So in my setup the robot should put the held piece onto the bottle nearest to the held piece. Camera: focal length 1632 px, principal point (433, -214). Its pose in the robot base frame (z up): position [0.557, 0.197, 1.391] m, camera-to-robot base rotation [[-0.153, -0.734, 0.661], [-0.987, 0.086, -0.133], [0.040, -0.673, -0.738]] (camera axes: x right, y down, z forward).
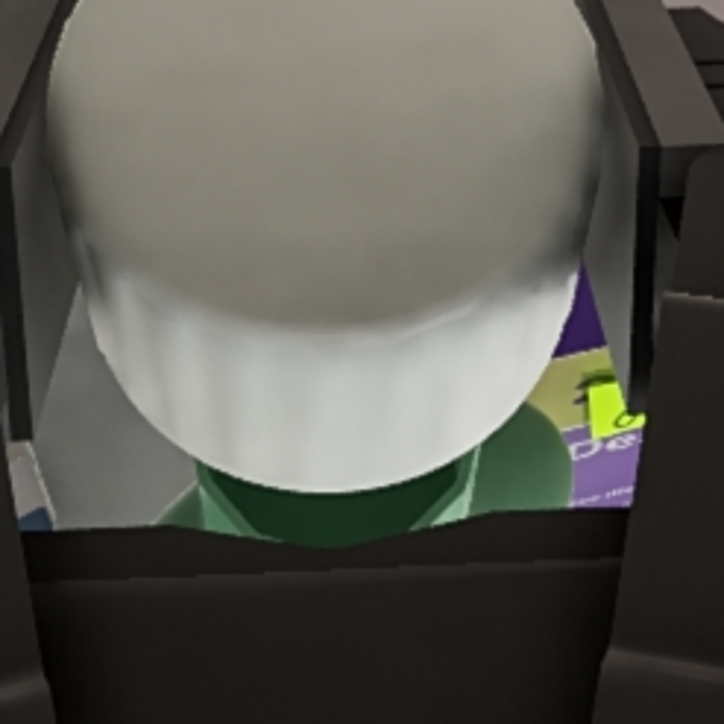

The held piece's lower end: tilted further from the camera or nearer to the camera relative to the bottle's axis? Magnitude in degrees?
4 degrees further

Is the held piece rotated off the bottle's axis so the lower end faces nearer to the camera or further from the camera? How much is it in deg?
4 degrees further

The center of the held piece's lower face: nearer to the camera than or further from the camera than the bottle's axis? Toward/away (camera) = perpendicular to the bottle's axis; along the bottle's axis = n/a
Nearer

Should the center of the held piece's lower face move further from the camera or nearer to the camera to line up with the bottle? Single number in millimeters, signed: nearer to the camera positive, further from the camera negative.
-12.6

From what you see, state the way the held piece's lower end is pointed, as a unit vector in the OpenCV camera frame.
[-0.05, 0.62, 0.78]

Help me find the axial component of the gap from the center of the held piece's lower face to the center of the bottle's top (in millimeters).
68.4

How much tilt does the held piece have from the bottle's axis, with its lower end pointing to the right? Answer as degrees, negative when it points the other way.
0

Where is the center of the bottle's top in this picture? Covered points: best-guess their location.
(336, 411)

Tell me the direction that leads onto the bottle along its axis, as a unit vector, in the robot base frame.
[0.00, 0.00, -1.00]

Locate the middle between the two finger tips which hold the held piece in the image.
(332, 84)

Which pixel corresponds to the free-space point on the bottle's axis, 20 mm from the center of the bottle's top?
(335, 345)

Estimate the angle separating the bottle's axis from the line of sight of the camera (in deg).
21

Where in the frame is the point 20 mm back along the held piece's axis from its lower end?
(331, 157)

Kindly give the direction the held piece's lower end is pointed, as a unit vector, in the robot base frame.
[0.07, 0.00, -1.00]

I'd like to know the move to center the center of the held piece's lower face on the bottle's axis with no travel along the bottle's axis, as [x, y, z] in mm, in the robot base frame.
[12.5, -1.5, 0.0]

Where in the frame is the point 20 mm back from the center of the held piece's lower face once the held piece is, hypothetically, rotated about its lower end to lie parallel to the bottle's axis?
(330, 142)

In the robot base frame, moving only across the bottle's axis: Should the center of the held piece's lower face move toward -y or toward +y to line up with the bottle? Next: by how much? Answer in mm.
1.5 mm -y

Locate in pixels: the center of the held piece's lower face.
(332, 255)

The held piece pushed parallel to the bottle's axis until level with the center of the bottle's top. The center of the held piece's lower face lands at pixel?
(335, 515)

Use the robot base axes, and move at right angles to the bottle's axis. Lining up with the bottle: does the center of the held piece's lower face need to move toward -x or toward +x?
+x

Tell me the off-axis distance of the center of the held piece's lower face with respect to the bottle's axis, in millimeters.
12.6
